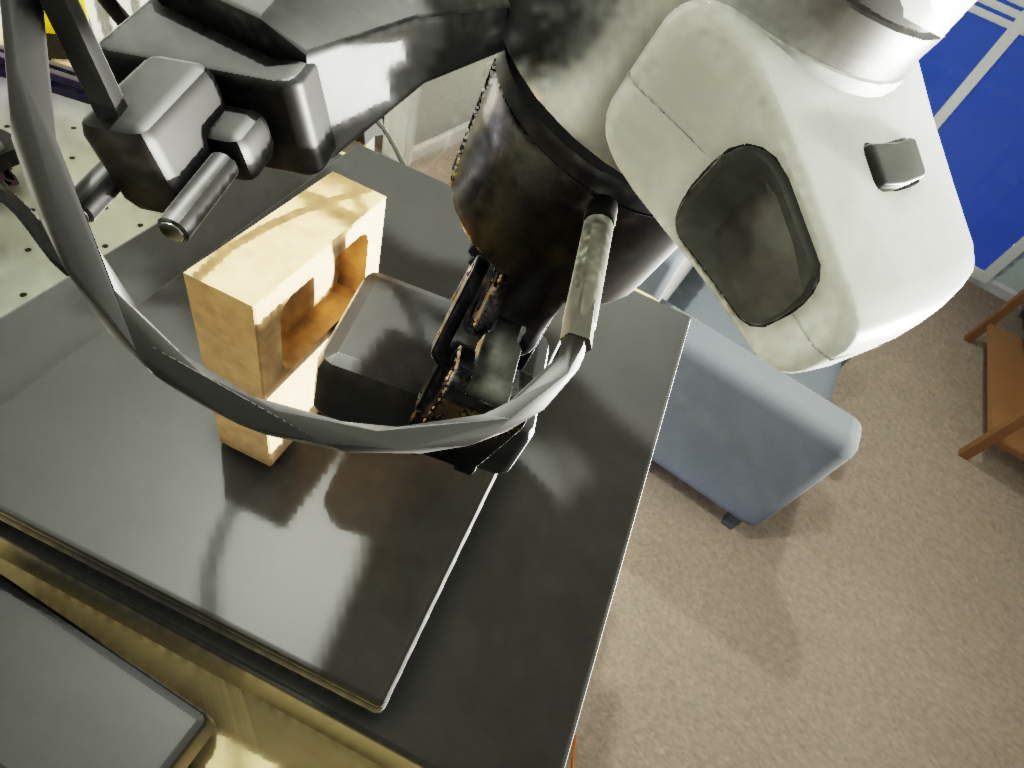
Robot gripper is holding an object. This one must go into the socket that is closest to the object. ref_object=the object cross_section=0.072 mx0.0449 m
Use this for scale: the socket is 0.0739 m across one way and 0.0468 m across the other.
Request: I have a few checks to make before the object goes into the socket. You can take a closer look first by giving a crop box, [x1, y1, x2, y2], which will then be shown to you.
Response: [170, 180, 510, 520]
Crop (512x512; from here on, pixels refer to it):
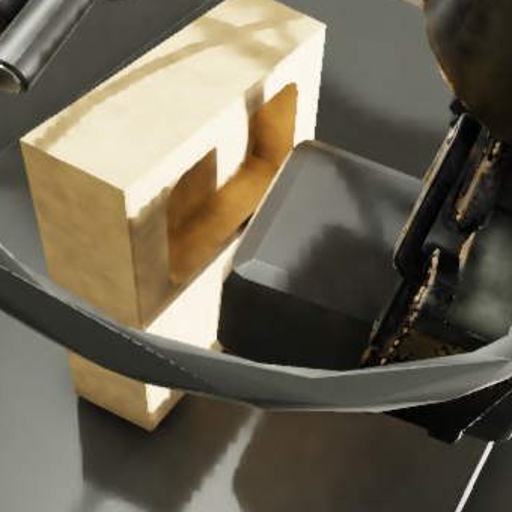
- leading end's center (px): (253, 236)
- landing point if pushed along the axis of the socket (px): (215, 218)

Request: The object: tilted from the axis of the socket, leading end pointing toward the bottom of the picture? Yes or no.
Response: yes

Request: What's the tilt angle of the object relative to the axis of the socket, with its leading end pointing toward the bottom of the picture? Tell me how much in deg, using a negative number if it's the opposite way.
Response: 6
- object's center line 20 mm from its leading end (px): (310, 257)
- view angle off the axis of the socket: 67°
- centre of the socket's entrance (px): (237, 180)
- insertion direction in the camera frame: [-0.90, -0.43, 0.06]

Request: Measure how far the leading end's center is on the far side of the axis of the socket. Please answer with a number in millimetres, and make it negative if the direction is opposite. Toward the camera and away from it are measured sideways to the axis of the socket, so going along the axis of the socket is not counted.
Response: -2

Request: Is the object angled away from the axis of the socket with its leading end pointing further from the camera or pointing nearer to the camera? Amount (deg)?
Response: 11° nearer
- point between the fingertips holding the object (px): (410, 303)
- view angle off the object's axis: 80°
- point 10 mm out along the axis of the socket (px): (263, 193)
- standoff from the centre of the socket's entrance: 14 mm
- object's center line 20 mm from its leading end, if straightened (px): (306, 262)
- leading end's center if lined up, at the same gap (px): (274, 198)
